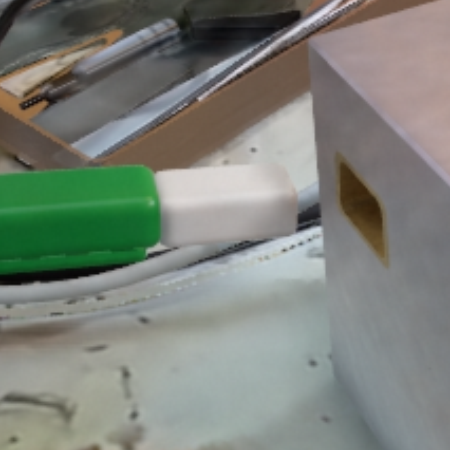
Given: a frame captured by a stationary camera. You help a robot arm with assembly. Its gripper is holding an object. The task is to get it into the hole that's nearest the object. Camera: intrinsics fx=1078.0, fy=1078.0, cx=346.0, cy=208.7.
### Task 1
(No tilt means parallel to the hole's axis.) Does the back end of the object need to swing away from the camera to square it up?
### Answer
No
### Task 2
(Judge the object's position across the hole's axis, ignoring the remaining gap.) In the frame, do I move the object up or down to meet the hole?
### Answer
down
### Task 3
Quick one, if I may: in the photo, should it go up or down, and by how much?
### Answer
Down, 4.1 mm
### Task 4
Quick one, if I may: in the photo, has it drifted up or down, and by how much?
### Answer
Up, 4.1 mm
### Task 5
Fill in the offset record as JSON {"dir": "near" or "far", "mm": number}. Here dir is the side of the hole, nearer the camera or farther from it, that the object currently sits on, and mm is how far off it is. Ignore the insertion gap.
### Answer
{"dir": "near", "mm": 3.4}
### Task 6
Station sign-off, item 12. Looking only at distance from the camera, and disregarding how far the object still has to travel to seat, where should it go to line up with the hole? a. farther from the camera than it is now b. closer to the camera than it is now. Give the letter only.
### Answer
a
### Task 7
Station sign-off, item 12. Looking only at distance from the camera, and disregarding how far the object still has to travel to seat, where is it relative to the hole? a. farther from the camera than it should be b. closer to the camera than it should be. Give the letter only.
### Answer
b
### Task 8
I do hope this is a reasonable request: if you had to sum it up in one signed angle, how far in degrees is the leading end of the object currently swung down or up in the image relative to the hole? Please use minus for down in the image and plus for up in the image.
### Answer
-14°
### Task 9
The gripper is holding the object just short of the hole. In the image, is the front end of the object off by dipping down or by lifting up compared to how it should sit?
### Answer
down
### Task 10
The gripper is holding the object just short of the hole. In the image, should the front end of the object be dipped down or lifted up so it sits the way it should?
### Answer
up
